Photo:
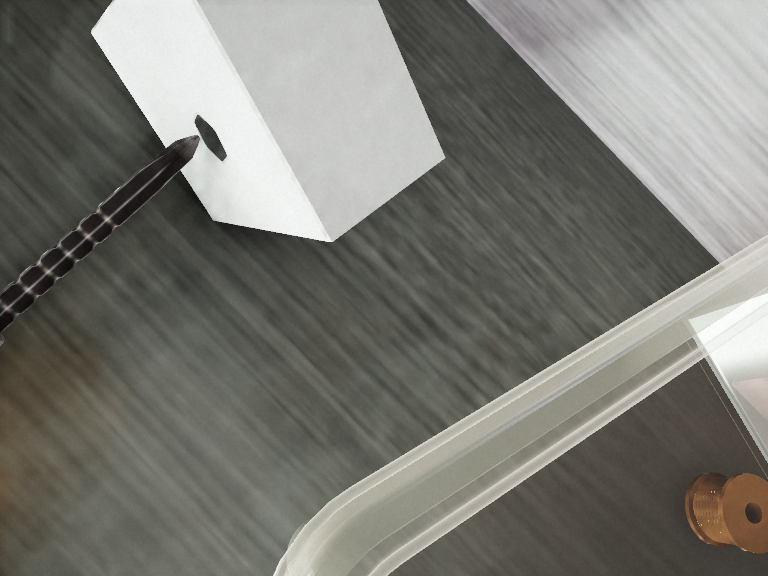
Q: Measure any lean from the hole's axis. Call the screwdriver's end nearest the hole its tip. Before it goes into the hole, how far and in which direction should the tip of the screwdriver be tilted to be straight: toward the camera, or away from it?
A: 8° away from the camera

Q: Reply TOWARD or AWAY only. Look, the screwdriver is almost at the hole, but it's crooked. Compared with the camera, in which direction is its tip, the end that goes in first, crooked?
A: TOWARD

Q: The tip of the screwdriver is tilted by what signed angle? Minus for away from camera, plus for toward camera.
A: +8°

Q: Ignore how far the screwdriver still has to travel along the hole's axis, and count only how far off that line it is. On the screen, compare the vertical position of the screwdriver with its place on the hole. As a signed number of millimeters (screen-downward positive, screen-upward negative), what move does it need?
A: +1.6 mm

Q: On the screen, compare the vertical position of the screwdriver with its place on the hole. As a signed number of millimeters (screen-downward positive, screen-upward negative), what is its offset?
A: -1.6 mm

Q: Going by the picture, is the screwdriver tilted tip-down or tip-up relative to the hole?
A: tip-up

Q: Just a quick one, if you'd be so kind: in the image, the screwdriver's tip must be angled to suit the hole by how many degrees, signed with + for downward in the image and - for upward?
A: +10°
